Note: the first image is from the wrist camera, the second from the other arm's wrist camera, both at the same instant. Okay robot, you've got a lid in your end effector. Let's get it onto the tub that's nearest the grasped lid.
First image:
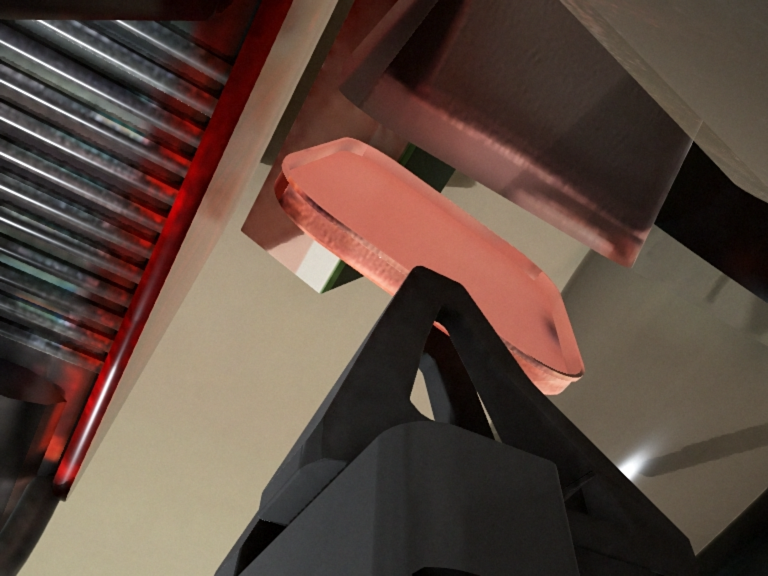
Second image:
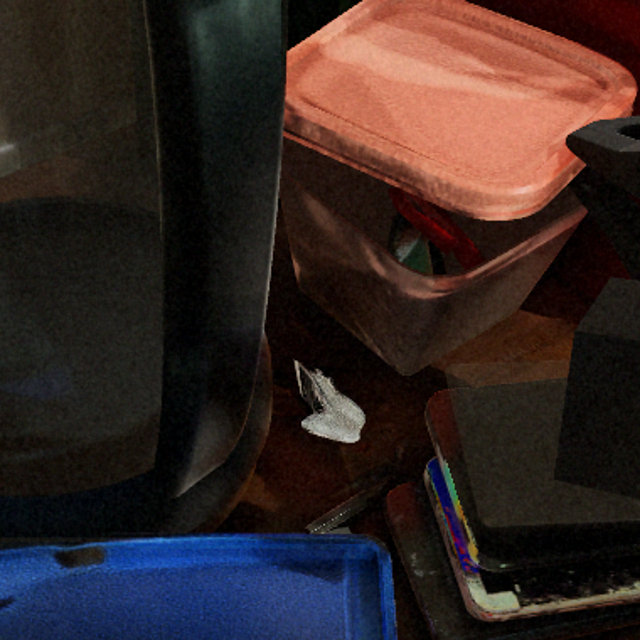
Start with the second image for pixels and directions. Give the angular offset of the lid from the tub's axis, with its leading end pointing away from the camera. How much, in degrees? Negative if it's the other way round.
-3
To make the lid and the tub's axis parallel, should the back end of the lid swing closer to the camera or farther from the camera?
Closer
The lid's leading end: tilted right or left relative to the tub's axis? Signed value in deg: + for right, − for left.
-1
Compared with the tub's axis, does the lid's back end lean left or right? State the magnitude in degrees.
Right, 1°
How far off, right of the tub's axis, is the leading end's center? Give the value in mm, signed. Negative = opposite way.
-1.5
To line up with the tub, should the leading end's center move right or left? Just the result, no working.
Right
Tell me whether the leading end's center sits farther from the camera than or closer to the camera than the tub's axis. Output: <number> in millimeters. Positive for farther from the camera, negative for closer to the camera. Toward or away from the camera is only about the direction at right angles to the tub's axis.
-8.1
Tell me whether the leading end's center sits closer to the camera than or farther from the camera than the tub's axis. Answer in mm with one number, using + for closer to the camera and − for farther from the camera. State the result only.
8.1
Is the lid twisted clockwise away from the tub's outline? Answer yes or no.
No
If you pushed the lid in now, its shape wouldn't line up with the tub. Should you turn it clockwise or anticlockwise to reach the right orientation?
Turn it clockwise.
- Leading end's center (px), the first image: [447, 235]
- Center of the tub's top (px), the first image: [472, 152]
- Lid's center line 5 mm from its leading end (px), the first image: [438, 246]
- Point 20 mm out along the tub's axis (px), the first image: [439, 203]
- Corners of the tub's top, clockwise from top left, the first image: [343, 57], [545, 180], [656, 287], [333, 97]
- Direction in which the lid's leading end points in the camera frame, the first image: [0.55, -0.75, -0.37]
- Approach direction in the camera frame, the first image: [0.50, -0.78, -0.37]
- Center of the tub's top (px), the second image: [435, 166]
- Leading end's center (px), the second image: [445, 105]
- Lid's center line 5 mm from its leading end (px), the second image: [448, 90]
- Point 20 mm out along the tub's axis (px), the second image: [447, 113]
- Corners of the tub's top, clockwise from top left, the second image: [250, 150], [435, 61], [626, 183], [435, 294]
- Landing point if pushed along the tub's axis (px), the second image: [428, 179]
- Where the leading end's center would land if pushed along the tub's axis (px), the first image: [493, 166]
